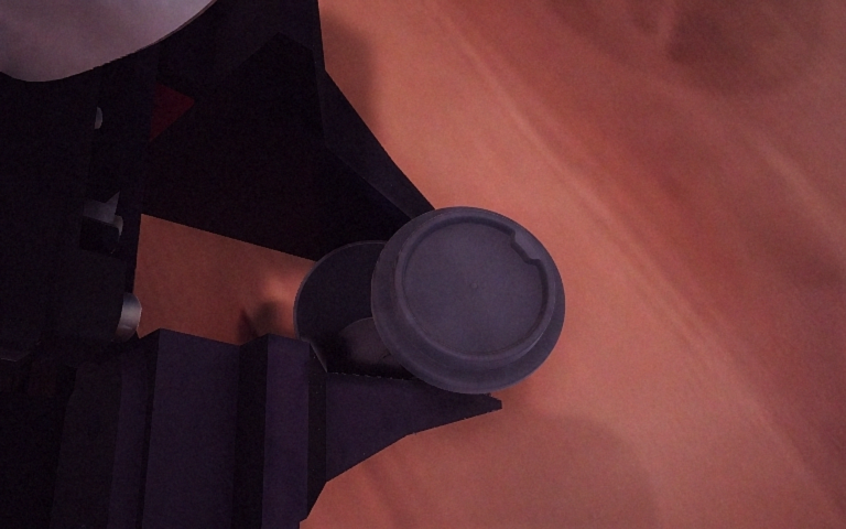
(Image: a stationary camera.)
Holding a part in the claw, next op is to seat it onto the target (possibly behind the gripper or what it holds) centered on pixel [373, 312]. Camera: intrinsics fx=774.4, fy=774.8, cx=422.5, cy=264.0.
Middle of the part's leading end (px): [467, 298]
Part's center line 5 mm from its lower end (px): [472, 288]
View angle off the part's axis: 25 degrees
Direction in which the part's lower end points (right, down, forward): [-0.14, 0.41, 0.90]
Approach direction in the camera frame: [-0.06, 0.40, 0.92]
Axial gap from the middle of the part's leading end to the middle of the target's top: 5 mm
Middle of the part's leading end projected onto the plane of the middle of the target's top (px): [464, 307]

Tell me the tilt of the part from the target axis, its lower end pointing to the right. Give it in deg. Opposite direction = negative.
-5

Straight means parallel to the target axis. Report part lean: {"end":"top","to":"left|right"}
{"end":"top","to":"right"}

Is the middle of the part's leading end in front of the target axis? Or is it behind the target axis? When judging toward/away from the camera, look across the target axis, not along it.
Behind

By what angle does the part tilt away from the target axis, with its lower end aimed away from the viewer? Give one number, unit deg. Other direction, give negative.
-2
